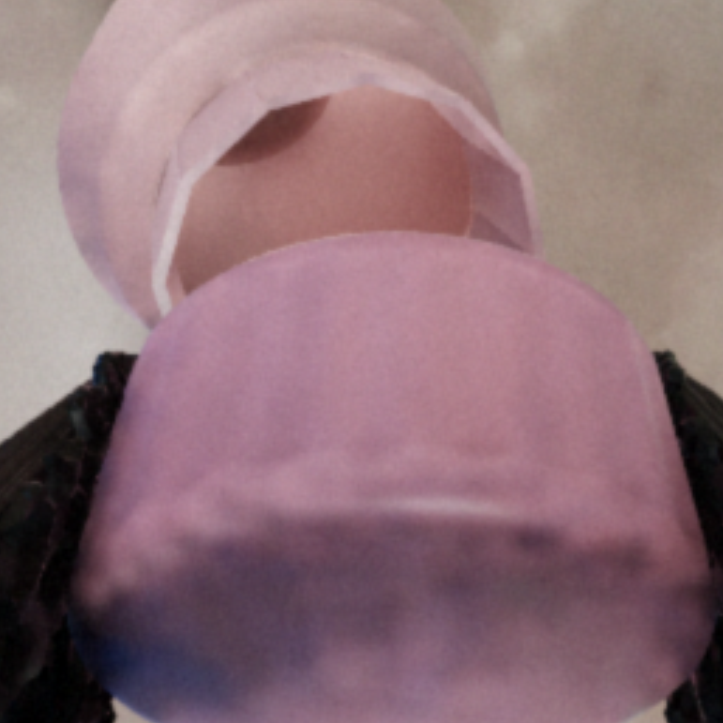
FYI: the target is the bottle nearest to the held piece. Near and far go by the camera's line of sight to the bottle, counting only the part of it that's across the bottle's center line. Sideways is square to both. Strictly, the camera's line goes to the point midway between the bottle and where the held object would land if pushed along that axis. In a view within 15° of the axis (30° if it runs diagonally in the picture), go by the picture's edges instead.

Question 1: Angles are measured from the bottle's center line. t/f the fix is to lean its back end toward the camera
true

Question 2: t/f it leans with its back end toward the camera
false

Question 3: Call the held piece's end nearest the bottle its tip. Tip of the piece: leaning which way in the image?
Right

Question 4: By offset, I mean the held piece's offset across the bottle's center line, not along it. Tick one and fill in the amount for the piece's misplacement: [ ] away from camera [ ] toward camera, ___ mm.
Away from camera, 7.6 mm

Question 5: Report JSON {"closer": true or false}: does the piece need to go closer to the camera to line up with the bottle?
{"closer": true}

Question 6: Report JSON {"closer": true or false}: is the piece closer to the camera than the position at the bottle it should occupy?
{"closer": false}
